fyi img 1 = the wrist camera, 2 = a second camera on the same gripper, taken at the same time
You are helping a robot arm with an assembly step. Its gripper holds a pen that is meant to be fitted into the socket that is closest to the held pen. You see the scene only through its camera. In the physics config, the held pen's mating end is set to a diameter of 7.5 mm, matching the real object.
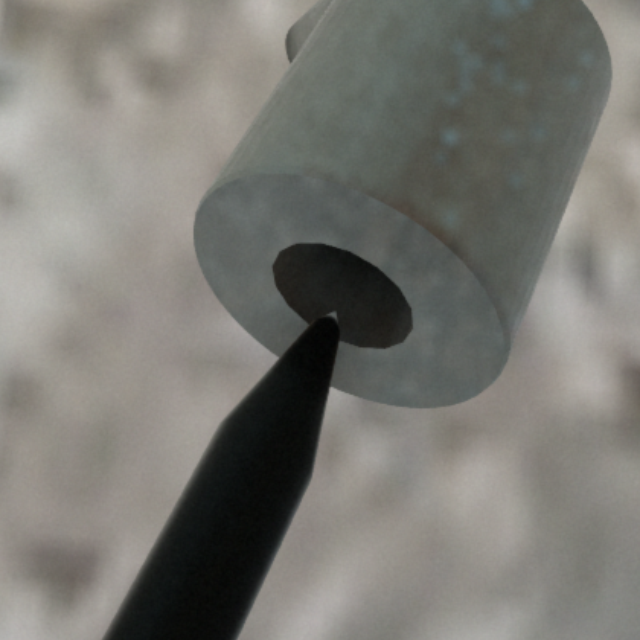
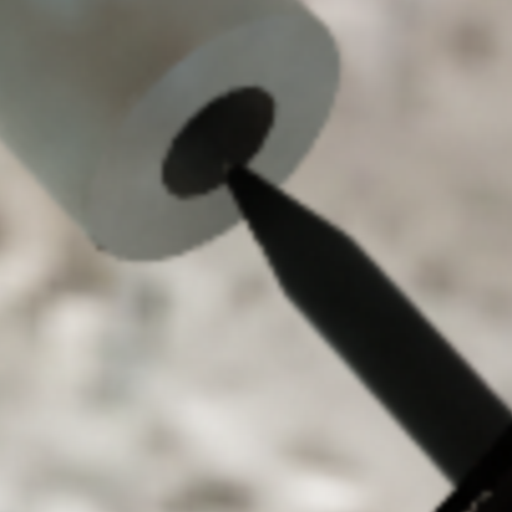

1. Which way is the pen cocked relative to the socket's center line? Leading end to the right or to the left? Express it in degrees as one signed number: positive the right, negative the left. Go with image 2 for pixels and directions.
+1.8
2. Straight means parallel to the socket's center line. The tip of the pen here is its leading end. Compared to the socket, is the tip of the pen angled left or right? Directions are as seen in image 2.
Right.
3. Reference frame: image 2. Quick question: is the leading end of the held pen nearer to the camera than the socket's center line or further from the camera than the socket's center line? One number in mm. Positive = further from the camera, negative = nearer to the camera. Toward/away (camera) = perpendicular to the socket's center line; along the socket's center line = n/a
-1.3
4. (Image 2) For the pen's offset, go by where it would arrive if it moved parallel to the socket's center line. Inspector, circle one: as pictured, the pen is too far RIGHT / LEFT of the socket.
Left
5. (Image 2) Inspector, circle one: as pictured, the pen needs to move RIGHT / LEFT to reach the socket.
Right
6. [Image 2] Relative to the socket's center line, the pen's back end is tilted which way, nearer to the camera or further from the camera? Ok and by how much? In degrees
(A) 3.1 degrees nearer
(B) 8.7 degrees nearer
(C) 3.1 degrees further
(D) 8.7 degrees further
A
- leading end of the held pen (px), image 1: (335,310)
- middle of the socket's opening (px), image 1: (341,296)
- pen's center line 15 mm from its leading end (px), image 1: (256,467)
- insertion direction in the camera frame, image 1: [0.44, -0.60, 0.67]
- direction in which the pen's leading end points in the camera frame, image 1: [0.42, -0.56, 0.71]
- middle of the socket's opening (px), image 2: (219,143)
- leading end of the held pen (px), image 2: (223,162)
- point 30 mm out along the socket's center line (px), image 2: (445,374)
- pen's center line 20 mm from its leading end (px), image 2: (364,317)
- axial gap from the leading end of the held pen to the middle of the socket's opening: 2.4 mm
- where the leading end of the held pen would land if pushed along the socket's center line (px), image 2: (206,144)
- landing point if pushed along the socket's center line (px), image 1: (347,287)
